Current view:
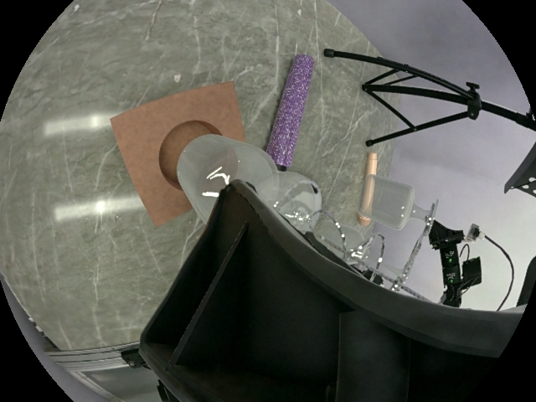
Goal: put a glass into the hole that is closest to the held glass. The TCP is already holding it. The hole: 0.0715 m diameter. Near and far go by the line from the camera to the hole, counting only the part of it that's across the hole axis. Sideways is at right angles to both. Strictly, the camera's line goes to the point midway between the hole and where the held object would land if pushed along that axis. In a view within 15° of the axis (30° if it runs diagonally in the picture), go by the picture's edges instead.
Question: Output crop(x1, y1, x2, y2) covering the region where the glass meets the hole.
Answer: crop(130, 100, 270, 240)
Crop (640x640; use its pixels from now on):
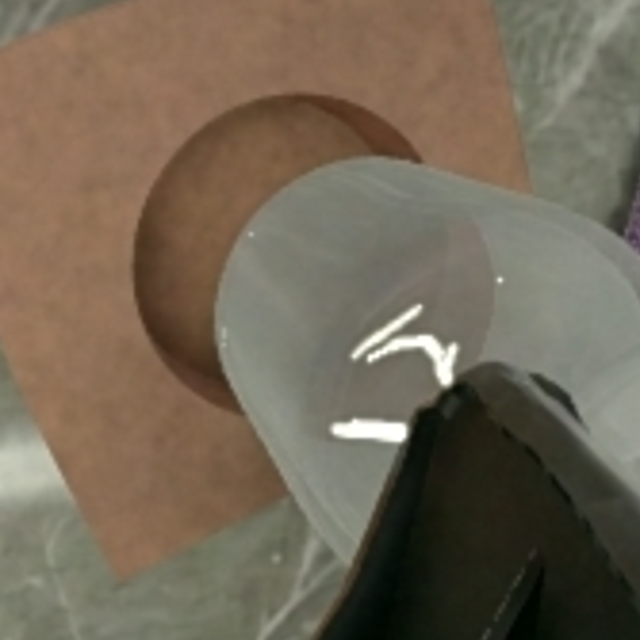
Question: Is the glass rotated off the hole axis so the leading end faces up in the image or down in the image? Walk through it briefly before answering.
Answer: Leading end at [366, 310]
30 mm back along its center line: [416, 348]
If it were straight, that would be at [419, 339]
The difference has a component of 9.6 px down in the image
At about 5.26 px/mm, that's 9.6 / 5.26 = 1.8 mm
Its rear end leans asin(1.8 / 30) = 3° that way, so its leading end points up in the image
So: Up
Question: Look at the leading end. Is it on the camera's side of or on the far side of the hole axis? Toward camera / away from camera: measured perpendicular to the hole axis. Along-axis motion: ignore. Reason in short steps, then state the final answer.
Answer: Leading end at [366, 310], hole at [297, 260]
Gap along the axis ≈ 3.6 mm
Pushed straight in, it lands at [360, 307]
Its miss has a component of 78.1 px away from the camera
Scale that way ≈ 4.21 px/mm
Offset = 78.1 / 4.21 = 18.6 mm
So: Far side
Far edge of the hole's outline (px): [425, 329]
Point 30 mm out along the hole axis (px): [340, 282]
